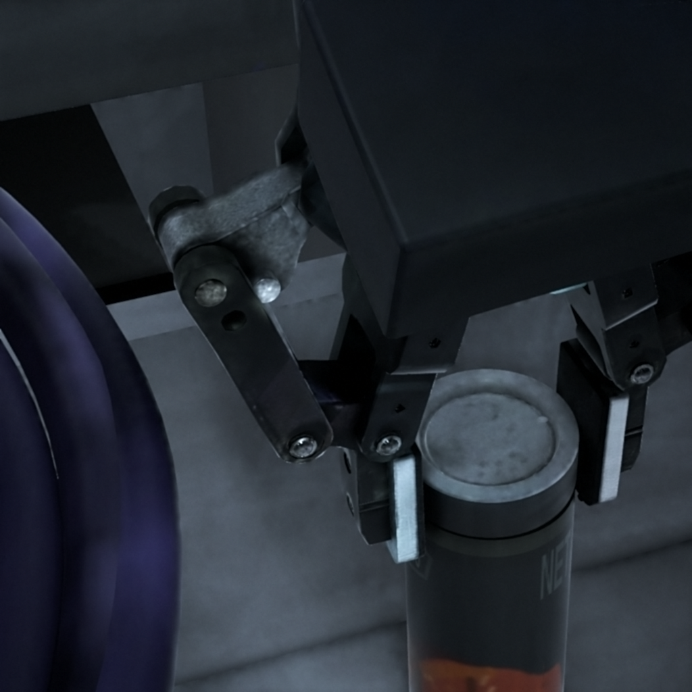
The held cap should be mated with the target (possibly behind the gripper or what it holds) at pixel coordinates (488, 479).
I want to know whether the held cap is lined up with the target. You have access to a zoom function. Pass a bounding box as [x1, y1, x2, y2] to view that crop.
[330, 370, 650, 690]
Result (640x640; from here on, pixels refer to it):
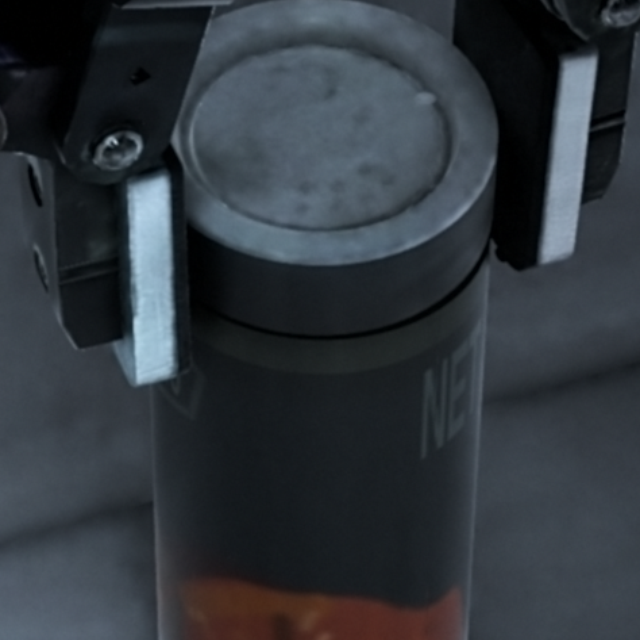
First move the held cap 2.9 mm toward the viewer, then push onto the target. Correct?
Not yet. That move goes the wrong way. Tilt the held cap's rear end 7° away from the viewer, pivoting on its leading end. Move the held cap 2.9 mm away from the viewer. Then slide it straight on.
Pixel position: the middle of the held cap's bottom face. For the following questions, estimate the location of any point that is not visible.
(315, 198)
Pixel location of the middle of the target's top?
(316, 219)
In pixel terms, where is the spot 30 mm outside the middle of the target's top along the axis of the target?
(321, 17)
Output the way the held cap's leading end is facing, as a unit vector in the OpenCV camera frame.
[0.05, 0.72, 0.69]
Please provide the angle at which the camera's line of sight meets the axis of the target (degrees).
48
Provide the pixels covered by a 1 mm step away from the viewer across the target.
5.7
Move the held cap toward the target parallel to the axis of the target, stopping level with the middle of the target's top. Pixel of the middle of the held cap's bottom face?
(314, 235)
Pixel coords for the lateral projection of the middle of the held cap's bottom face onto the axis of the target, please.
(317, 181)
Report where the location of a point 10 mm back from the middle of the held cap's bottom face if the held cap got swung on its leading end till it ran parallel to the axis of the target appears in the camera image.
(316, 131)
